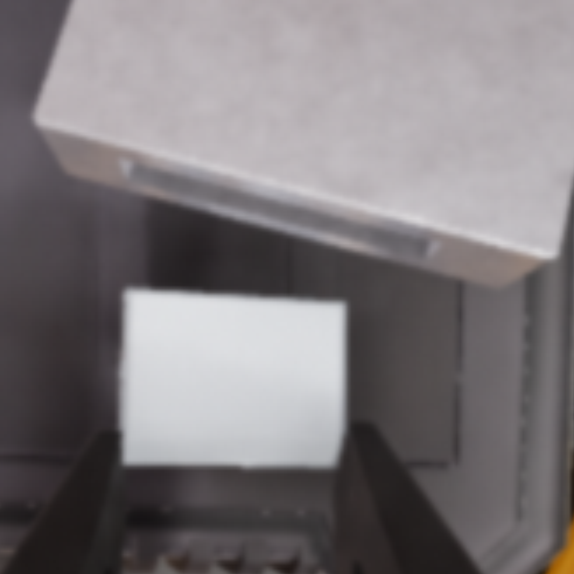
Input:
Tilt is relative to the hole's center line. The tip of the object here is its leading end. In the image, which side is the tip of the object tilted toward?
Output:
Left

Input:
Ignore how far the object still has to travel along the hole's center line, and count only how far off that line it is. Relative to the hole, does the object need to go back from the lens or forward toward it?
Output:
Forward toward the lens, 20.9 mm.

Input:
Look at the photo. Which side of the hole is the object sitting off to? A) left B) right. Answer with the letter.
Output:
A
